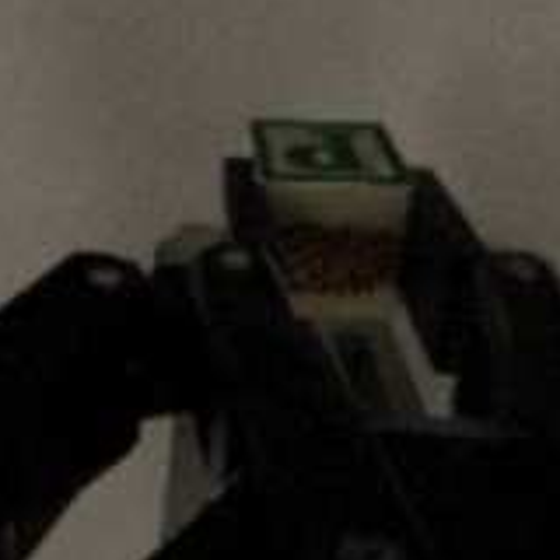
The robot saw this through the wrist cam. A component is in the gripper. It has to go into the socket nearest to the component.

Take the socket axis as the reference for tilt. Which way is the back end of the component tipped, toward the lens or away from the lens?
Toward the lens

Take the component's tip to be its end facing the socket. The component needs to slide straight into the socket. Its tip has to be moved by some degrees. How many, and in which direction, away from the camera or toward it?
6 degrees, toward the camera.

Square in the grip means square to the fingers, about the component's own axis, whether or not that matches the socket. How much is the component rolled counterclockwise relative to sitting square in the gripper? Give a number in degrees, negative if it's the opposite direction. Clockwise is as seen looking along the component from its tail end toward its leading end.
0

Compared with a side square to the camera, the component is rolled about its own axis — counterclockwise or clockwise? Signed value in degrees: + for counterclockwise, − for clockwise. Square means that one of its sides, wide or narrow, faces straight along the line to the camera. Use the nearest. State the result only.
11

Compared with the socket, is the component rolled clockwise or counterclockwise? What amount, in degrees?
Counterclockwise, 1°

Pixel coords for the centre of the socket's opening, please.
(302, 368)

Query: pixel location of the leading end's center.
(311, 278)

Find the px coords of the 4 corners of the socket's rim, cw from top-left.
(221, 323), (365, 333), (396, 422), (226, 411)

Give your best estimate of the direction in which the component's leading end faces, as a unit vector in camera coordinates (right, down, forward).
[-0.05, 0.92, 0.39]

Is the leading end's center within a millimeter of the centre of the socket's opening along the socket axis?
No

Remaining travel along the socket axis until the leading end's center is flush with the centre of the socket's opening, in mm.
20.9 mm

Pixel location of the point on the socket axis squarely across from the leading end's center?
(314, 280)

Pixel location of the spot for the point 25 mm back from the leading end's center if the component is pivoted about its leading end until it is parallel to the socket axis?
(327, 165)
